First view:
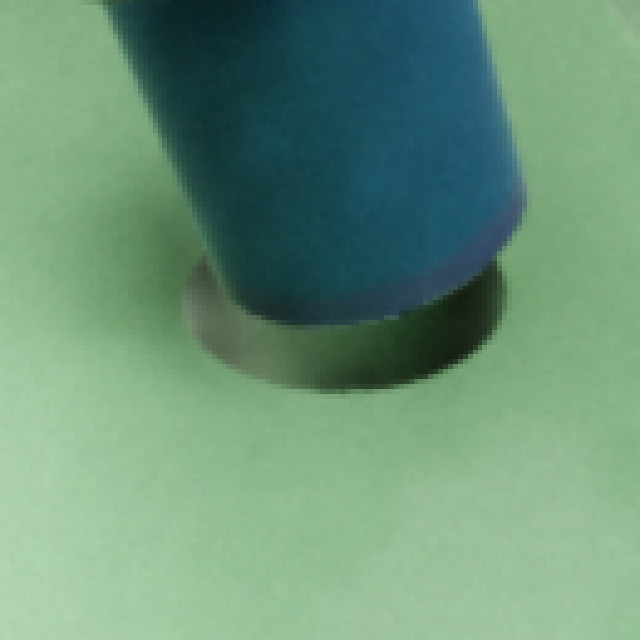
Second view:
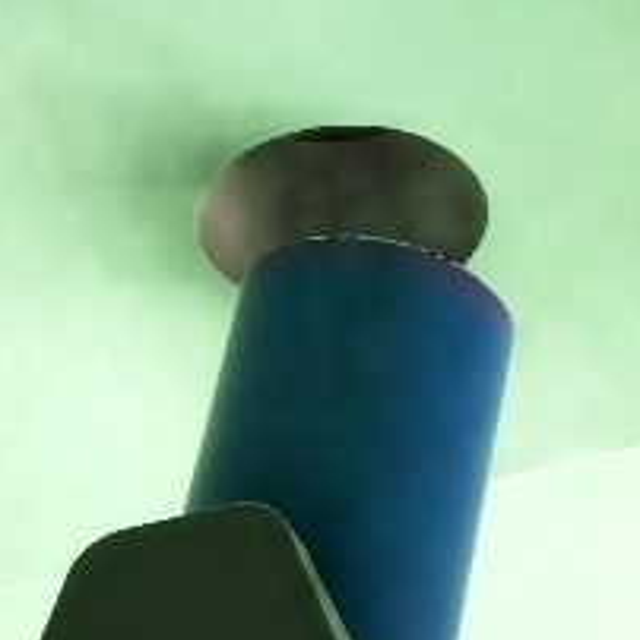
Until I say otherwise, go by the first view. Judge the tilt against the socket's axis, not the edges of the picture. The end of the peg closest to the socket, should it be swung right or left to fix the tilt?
It should be swung left.
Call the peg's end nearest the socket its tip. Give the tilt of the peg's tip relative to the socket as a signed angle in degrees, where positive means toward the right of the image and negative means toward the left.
+14°
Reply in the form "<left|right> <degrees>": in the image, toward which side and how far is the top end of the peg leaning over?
left 14
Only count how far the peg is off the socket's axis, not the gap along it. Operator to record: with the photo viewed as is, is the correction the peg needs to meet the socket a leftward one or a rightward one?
Leftward
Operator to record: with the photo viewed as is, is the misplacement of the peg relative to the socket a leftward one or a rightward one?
Rightward
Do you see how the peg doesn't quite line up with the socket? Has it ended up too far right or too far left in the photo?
It's ended up too far right.
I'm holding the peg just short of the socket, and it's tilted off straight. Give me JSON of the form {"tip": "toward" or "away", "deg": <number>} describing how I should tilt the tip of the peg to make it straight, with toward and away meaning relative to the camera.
{"tip": "toward", "deg": 2}
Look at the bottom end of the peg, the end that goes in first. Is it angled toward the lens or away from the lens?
away
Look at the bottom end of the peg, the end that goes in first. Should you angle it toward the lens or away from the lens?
toward
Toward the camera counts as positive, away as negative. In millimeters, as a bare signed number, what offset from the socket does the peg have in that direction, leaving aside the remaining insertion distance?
2.1
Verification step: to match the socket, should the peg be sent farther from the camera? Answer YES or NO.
YES
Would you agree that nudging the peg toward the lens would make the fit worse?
Yes
